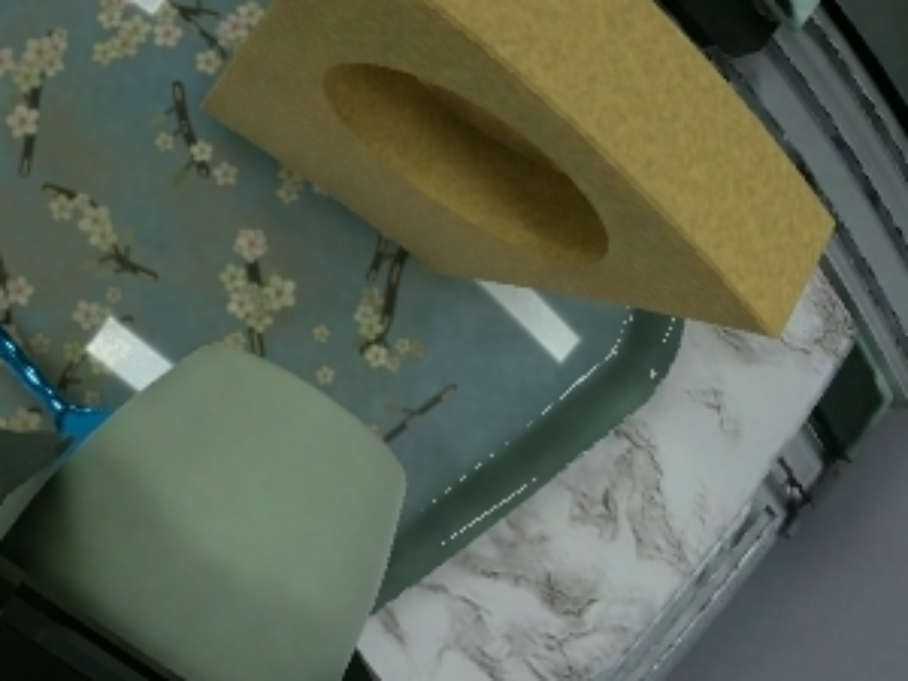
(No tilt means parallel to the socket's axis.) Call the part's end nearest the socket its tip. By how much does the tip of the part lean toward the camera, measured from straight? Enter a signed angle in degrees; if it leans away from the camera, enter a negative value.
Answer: -18°

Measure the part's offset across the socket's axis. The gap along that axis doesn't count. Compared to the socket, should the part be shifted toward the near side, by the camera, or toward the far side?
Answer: Toward the near side, 9.8 mm.

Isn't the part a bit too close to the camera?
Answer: No

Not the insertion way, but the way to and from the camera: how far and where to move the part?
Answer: 9.8 mm closer to the camera
